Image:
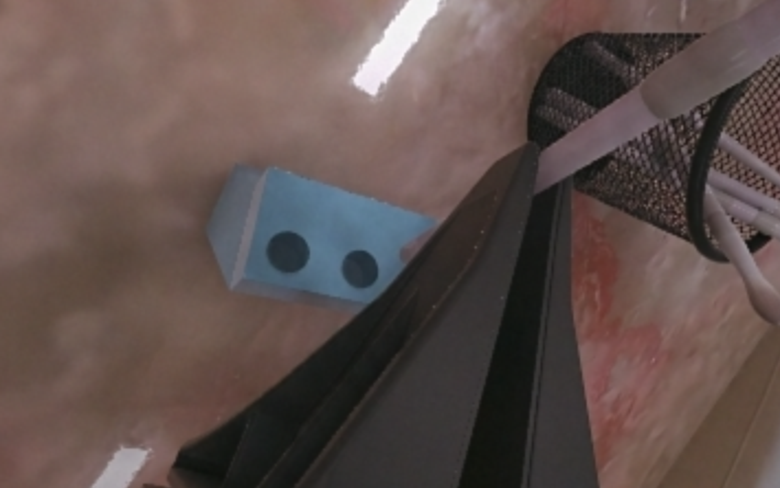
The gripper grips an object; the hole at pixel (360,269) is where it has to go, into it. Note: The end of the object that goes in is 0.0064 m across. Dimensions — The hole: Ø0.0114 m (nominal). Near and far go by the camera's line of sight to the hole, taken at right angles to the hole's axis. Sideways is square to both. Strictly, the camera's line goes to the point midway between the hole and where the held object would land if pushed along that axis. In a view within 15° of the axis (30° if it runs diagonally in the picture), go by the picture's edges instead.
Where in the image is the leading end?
(404, 258)

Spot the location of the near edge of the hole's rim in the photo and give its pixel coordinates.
(343, 277)

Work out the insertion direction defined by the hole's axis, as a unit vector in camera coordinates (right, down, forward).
[-0.54, 0.26, 0.80]

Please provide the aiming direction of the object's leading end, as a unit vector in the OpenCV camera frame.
[-0.56, 0.35, 0.75]

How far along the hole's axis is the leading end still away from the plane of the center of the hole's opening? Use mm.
12.9 mm

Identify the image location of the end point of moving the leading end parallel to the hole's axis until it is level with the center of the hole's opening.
(384, 267)

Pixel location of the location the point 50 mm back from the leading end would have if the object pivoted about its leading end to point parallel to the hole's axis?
(525, 203)

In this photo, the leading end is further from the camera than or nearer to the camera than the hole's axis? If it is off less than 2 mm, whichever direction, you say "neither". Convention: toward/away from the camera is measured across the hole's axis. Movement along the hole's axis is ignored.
further

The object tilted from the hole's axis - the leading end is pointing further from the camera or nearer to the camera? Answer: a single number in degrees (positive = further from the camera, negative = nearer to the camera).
-5

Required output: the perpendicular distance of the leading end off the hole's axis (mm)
7.8 mm
